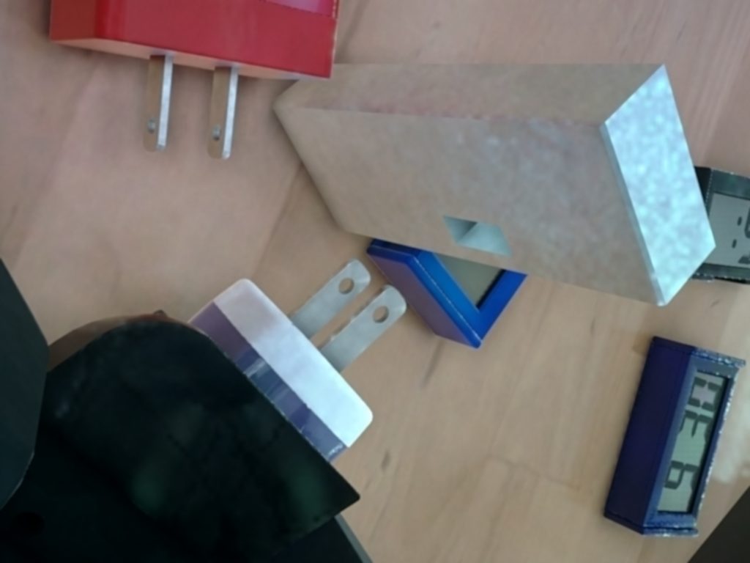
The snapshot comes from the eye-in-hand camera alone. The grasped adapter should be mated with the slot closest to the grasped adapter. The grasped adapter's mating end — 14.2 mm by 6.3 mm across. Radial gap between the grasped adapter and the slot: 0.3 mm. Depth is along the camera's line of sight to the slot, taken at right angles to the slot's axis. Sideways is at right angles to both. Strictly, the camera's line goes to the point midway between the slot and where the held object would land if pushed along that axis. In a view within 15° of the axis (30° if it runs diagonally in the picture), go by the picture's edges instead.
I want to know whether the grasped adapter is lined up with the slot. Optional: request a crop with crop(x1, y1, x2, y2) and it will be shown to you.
crop(210, 120, 560, 470)
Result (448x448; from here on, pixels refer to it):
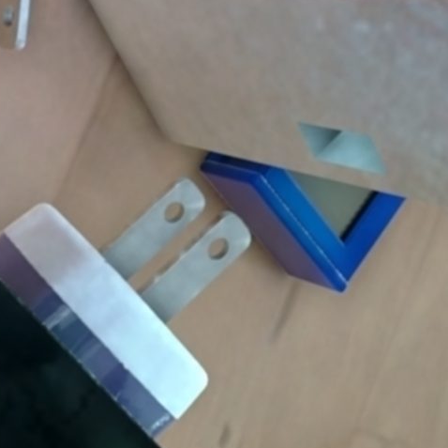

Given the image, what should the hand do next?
Swing the grasped adapter's rear end 16° toward the camera, pivoting on its leading end. Turn it 3° counterclockwise, as seen from its rear end. Move the grasped adapter 6.1 mm down in the image and 0.9 mm toward the camera. Then push it straight in.

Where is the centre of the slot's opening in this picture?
(341, 147)

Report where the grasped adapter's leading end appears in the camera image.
(218, 204)

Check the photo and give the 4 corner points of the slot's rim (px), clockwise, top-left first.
(296, 121), (370, 135), (387, 175), (314, 158)

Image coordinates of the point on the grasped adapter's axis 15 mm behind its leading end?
(136, 280)

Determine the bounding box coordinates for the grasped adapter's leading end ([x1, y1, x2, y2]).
[183, 171, 255, 239]

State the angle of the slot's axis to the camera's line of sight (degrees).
61°

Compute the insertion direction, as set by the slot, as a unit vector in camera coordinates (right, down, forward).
[0.67, -0.63, 0.39]

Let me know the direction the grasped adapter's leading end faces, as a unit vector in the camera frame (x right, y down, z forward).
[0.73, -0.67, 0.12]

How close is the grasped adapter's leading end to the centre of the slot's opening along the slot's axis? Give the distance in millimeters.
19.2 mm

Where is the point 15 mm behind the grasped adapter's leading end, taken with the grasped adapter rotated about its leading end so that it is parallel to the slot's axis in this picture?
(141, 277)

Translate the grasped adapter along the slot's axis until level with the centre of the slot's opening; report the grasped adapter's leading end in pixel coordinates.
(308, 118)

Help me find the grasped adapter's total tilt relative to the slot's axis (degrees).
16°
